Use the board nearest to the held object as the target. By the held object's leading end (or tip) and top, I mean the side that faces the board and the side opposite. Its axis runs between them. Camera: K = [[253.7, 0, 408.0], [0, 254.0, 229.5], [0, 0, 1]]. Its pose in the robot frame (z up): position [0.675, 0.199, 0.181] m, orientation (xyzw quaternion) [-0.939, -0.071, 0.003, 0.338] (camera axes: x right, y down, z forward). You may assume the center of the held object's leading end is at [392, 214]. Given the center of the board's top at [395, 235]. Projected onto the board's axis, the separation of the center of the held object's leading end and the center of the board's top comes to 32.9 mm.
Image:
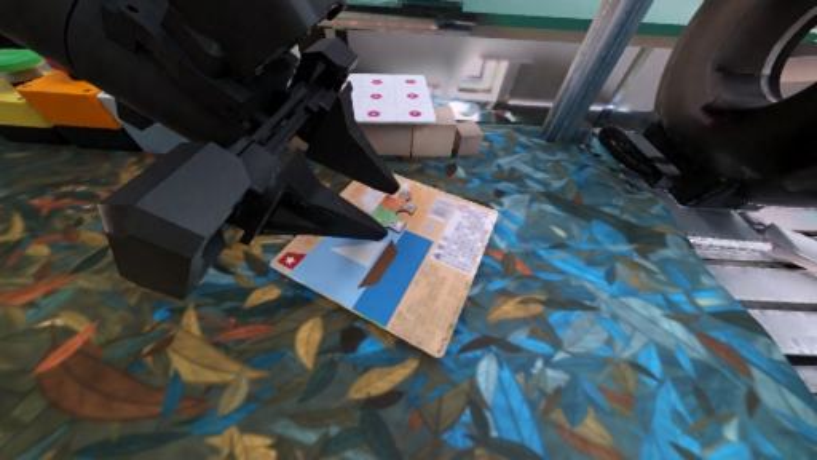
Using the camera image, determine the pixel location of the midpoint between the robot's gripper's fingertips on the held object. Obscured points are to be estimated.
[390, 211]
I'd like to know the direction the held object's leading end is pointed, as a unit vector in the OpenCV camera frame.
[-0.01, 0.64, 0.77]
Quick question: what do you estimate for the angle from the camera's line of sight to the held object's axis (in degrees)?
43°
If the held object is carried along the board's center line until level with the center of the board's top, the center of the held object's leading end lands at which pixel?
[392, 241]
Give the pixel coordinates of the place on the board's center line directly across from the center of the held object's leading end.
[395, 208]
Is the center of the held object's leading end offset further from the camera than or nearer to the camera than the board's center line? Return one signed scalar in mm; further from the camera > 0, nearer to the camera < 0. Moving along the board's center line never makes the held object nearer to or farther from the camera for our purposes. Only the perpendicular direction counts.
-6.1
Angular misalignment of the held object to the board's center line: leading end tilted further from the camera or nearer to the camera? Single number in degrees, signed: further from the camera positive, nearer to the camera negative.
-1
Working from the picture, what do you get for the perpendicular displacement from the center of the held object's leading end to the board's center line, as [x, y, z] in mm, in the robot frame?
[1.3, 6.4, 0.0]
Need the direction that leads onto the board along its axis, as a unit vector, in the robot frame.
[0.00, 0.00, -1.00]
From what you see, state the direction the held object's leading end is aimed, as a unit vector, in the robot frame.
[0.04, 0.00, -1.00]
